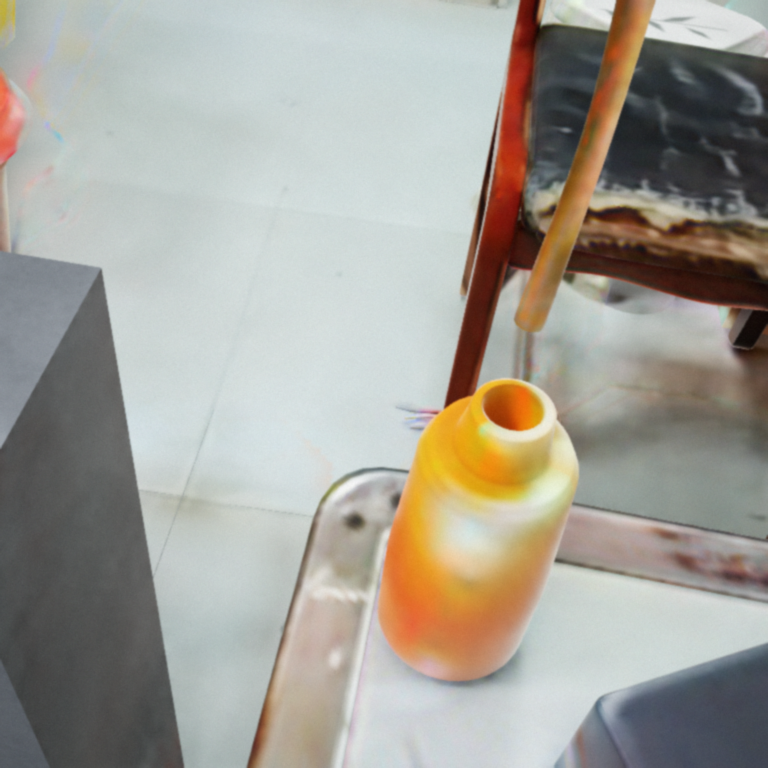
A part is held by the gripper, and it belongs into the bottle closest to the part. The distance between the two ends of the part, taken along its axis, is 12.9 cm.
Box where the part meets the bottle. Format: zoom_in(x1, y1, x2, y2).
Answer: zoom_in(340, 170, 660, 490)
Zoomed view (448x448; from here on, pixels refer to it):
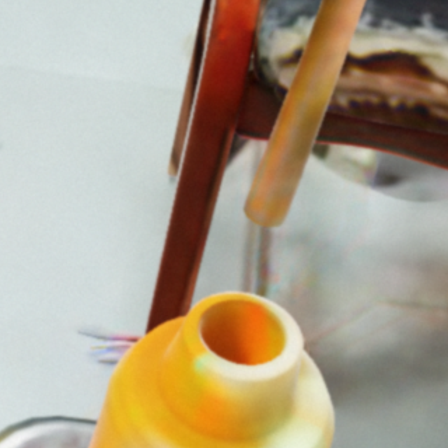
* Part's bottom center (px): (263, 216)
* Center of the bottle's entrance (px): (243, 332)
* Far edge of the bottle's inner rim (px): (252, 303)
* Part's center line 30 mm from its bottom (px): (315, 59)
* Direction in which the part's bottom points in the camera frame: [-0.12, 0.67, 0.74]
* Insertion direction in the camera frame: [-0.10, 0.68, 0.73]
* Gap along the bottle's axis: 2.58 cm
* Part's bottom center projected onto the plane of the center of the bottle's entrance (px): (230, 327)
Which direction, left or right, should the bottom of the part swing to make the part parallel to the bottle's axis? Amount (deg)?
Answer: Right, 1.5°
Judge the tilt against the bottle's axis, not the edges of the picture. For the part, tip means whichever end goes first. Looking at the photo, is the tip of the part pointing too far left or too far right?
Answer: It's pointing too far left.
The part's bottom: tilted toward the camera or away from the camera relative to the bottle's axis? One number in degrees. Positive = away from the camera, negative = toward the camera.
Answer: 0.5
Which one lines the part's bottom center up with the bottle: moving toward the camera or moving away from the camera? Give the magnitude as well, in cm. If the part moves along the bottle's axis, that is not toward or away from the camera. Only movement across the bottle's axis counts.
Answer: Toward, 0.03 cm
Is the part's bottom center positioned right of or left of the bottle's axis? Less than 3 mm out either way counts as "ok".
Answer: ok
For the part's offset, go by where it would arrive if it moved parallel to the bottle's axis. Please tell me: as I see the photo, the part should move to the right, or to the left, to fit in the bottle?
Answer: To the right
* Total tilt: 1.6°
